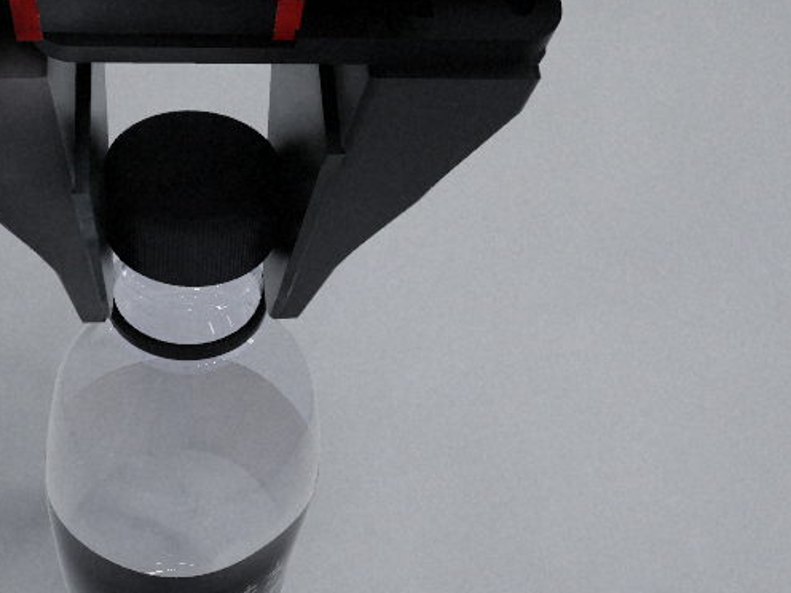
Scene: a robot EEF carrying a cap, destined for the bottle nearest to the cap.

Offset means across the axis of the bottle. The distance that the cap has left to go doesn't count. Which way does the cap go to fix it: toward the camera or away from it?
Away from the camera, 1.8 mm.
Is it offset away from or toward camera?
Toward
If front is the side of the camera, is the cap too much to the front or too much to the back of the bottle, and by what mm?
Too much to the front, 1.8 mm.
